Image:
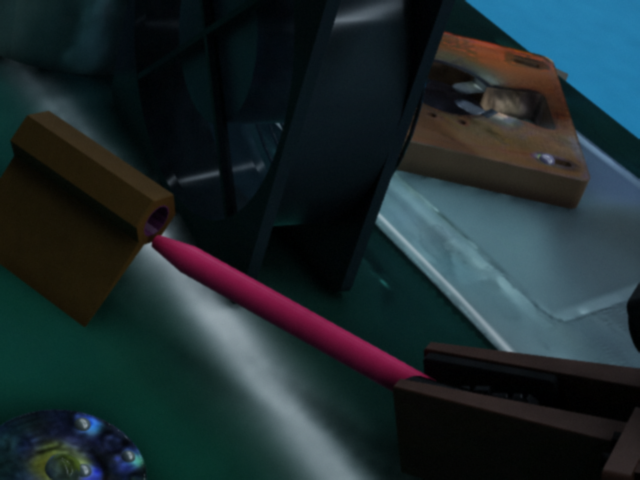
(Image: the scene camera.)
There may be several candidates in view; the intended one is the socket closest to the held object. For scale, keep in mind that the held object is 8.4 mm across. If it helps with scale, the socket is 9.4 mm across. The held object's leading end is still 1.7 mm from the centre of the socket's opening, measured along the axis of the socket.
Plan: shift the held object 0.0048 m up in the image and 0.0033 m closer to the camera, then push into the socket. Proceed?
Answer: No. Tilt the held object's rear end 5° down in the image and 3° closer to the camera, pivoting on its leading end. Then make that move, and push it straight in.
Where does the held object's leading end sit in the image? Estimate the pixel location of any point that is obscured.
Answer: (155, 241)
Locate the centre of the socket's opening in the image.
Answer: (156, 220)
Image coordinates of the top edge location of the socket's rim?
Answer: (166, 207)
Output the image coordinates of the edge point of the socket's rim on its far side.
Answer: (162, 225)
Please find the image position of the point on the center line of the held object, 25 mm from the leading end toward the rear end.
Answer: (228, 282)
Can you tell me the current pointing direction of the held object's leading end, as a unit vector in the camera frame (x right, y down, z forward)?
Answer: [-0.84, -0.45, 0.29]
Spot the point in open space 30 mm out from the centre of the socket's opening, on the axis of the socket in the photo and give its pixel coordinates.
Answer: (237, 276)
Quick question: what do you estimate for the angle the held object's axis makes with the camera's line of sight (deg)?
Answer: 66
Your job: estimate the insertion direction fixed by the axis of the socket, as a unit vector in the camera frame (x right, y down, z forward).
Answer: [-0.78, -0.51, 0.35]
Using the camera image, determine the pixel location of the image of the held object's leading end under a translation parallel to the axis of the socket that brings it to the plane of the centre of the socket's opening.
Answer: (151, 238)
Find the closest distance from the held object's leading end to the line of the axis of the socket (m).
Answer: 0.0058
